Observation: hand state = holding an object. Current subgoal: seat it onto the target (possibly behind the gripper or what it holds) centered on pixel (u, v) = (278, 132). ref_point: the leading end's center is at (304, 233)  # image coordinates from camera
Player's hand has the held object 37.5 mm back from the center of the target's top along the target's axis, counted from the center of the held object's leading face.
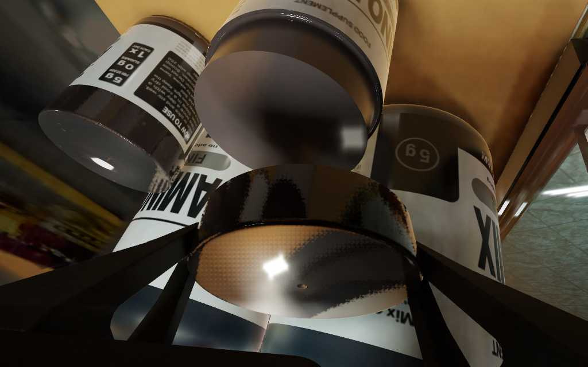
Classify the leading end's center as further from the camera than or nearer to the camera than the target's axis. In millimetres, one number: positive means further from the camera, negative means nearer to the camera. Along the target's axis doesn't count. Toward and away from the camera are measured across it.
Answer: +17.3
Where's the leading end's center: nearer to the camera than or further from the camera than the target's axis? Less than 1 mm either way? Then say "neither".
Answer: Further
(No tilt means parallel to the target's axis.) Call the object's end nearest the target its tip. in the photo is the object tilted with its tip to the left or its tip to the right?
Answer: left
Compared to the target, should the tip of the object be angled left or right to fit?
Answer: Right.
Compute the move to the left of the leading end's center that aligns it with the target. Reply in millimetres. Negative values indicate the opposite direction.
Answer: +26.8
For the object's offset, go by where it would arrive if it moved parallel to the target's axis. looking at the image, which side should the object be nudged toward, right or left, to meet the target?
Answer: left
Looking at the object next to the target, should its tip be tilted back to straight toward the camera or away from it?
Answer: Its tip should be tilted back toward the camera.
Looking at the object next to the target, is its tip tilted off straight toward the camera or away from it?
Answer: Its tip is tilted off away from the camera.
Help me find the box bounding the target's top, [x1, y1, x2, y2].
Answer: [194, 52, 366, 183]
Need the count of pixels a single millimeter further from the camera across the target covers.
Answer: 1.4
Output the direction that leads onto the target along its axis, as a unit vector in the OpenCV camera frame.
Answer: [0.27, -0.82, 0.51]
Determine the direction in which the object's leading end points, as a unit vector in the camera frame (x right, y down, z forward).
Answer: [0.07, -0.75, 0.66]
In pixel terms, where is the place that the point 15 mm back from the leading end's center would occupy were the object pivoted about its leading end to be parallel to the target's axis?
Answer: (295, 264)
